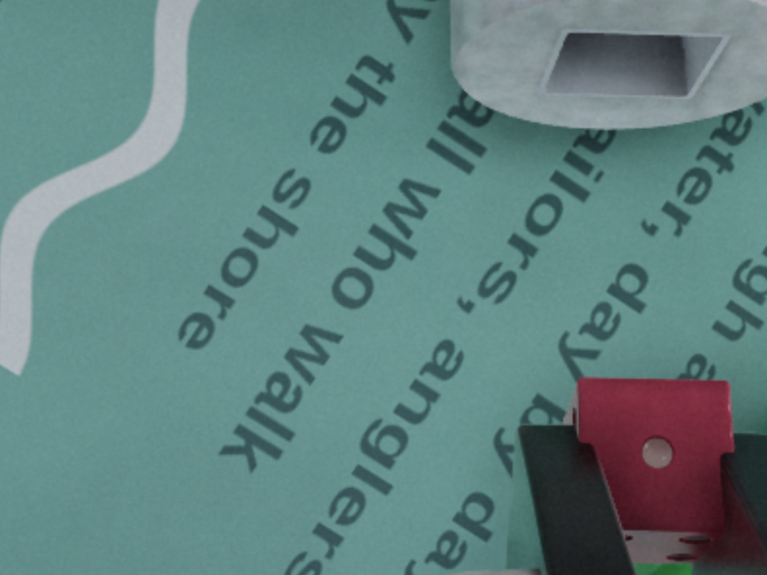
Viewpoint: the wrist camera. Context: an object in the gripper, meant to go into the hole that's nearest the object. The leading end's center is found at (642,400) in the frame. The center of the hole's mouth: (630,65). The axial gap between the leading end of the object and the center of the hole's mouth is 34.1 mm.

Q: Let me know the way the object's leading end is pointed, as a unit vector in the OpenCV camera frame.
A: [0.02, -0.90, 0.43]

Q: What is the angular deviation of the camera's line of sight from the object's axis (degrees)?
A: 73

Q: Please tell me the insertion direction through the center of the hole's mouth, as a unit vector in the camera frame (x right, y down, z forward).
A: [0.00, -0.94, 0.34]

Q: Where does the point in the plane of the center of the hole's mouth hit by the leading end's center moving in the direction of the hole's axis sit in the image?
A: (626,85)

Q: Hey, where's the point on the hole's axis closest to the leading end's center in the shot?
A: (646,388)

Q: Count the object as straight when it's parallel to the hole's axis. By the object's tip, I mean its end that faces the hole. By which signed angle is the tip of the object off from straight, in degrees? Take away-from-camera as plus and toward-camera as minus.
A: +6°

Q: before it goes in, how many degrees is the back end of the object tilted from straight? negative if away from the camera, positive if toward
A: +6°

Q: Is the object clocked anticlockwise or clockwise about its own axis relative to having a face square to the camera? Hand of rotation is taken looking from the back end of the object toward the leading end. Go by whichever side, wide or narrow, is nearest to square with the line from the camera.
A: Clockwise

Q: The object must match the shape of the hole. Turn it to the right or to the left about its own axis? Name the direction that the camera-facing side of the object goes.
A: Right

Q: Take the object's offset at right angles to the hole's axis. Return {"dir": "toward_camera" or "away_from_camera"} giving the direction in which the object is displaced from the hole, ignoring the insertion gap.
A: {"dir": "away_from_camera"}
